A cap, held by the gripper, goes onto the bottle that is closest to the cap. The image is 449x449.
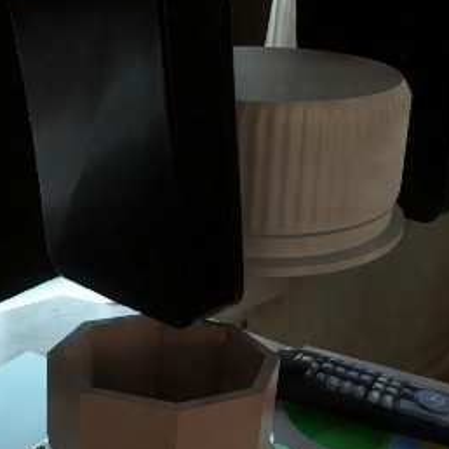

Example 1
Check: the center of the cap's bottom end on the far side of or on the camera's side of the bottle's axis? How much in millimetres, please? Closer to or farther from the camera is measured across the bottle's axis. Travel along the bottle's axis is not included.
Far side, 8.1 mm
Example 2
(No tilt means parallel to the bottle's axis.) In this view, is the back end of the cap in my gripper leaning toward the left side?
Yes
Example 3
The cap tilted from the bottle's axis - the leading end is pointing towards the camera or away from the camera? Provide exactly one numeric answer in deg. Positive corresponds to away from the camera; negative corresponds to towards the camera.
8
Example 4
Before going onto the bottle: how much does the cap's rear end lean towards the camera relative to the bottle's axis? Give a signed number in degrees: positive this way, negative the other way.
8
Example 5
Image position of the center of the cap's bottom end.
(260, 217)
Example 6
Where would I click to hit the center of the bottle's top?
(167, 354)
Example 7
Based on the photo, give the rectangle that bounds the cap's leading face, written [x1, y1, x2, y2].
[119, 173, 402, 279]
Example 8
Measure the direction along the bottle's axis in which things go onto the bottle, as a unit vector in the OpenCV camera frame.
[-0.09, 0.93, 0.36]
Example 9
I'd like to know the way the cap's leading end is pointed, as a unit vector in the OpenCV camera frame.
[-0.02, 0.87, 0.49]
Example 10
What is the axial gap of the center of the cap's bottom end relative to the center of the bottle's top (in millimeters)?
13.6 mm
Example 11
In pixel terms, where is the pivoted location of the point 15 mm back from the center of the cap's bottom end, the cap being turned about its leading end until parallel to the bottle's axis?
(276, 74)
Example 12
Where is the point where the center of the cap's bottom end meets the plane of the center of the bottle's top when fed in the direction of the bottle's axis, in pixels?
(248, 332)
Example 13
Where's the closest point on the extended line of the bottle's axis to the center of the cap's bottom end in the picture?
(175, 229)
